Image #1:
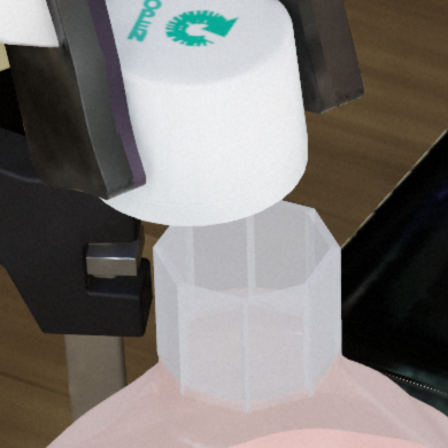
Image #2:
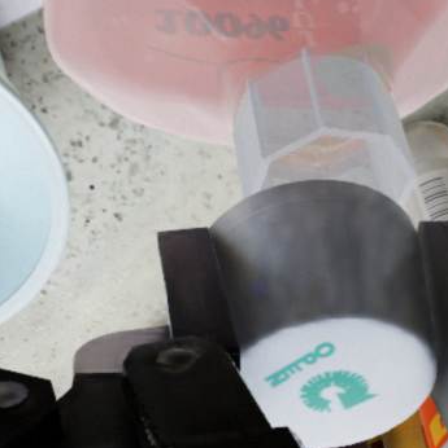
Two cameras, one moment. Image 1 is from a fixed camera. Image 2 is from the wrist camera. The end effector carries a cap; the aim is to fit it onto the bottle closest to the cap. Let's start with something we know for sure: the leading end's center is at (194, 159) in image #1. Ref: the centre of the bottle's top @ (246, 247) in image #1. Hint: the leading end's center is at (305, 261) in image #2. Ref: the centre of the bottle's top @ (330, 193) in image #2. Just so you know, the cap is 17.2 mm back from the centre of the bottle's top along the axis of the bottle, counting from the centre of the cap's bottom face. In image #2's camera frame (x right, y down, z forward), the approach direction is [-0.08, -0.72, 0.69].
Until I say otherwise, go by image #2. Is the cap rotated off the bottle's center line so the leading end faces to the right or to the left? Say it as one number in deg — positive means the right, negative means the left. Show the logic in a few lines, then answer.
Leading end at (305, 261)
20 mm back along its center line: (325, 368)
If it were straight, that would be at (327, 367)
The difference has a component of 2.0 px to the left
At about 7.49 px/mm, that's 2.0 / 7.49 = 0.3 mm
Its tail end leans asin(0.3 / 20) = 1° that way, so its leading end points to the right
Final answer: 1
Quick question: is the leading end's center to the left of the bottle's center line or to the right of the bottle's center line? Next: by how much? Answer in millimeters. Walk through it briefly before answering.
Leading end at (305, 261), bottle at (330, 193)
Gap along the axis ≈ 17.2 mm
Pushed straight on, it lands at (289, 182)
Its miss has a component of 38.1 px to the left
Scale that way ≈ 6.44 px/mm
Offset = 38.1 / 6.44 = 5.9 mm
Final answer: Left, 5.9 mm
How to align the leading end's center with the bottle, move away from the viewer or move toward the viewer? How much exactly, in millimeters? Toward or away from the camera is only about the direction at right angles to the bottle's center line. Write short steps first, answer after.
Image #2: leading end at (305, 261), bottle at (330, 193)
Image #1: leading end at (194, 159), bottle at (246, 247)
Let g be the gap along the axis, d the offset away from image #2's camera, and s the offset to the right in image #2
s ≈ -5.9 mm
In image #2 it looks 8.8 mm out along the axis: 0.69 g + 0.72 d + 0.02 s = 8.8
In image #1 it looks 13.0 mm out along the axis: 0.8 g - 0.42 d + 0.43 s = 13.0
Solving: g = 17.2 mm, d = -4.1 mm
Final answer: Away, 4.1 mm
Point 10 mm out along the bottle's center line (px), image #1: (244, 192)
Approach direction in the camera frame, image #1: [0.06, 0.80, 0.60]
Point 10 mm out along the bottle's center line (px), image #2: (341, 237)
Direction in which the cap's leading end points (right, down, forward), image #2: [-0.06, -0.73, 0.68]
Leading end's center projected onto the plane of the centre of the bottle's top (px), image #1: (197, 254)
